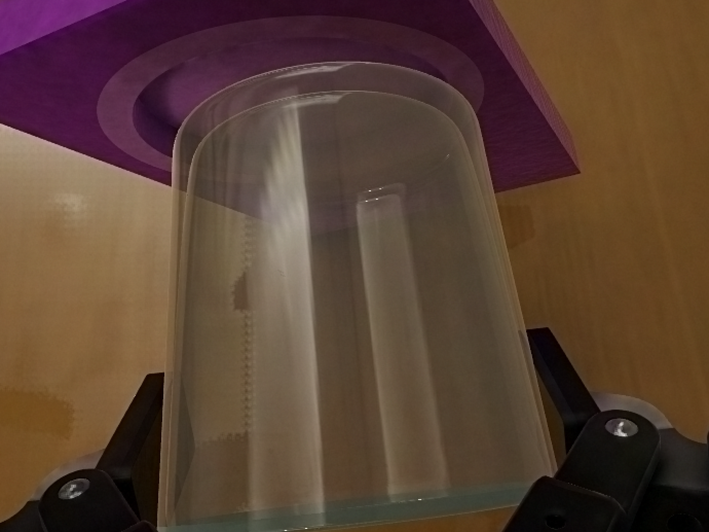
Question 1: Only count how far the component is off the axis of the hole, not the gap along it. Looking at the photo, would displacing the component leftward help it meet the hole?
Yes

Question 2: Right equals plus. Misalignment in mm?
8 mm

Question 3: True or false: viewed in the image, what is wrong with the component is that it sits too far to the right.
True

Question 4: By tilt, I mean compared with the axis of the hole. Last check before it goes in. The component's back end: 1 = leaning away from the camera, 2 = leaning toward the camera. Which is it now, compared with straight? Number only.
2
